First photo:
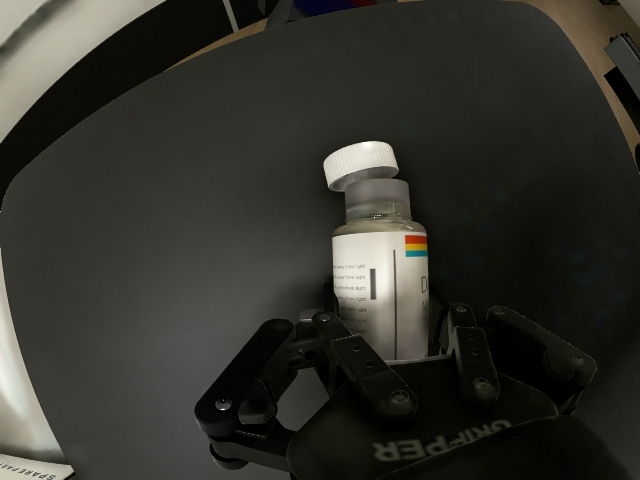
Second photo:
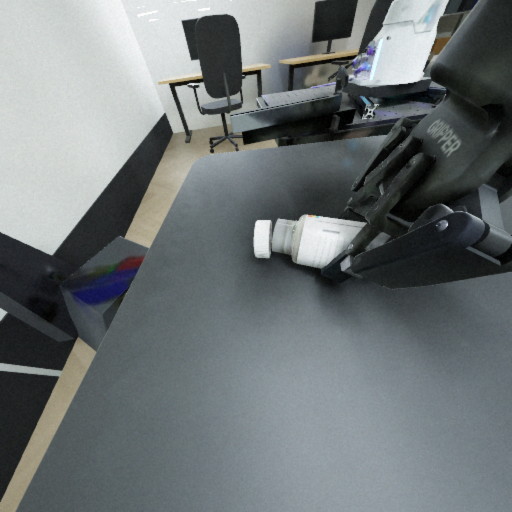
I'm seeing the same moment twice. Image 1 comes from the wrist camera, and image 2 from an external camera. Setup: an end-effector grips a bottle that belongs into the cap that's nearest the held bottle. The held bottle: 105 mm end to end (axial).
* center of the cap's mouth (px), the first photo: x=363, y=180
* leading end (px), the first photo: x=376, y=187
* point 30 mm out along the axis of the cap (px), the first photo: x=377, y=233
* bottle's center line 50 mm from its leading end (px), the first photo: x=380, y=280
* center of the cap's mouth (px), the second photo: x=270, y=239
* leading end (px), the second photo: x=275, y=235
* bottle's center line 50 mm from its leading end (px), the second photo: x=325, y=243
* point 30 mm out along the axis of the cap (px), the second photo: x=299, y=240
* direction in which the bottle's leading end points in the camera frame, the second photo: [-0.95, -0.20, 0.25]
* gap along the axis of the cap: 5.6 mm
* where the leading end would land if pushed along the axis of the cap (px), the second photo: x=270, y=235
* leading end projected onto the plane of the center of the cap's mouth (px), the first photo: x=373, y=177
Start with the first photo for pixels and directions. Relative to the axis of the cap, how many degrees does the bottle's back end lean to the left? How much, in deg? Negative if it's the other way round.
11
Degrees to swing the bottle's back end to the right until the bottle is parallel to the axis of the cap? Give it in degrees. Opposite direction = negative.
11
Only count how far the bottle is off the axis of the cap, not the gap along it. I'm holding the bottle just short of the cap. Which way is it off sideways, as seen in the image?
Right.
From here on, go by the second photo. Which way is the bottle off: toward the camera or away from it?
Away from the camera, 3.3 mm.
